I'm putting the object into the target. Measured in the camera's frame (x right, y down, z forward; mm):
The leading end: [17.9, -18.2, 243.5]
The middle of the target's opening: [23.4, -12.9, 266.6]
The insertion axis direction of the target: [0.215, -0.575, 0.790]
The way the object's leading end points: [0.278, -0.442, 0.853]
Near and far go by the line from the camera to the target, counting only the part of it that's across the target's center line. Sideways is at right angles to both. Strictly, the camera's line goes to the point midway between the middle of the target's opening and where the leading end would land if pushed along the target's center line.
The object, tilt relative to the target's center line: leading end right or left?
right
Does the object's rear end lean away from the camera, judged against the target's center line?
no
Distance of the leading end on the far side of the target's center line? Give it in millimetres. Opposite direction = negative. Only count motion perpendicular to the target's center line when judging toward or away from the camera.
-17
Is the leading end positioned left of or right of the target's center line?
left
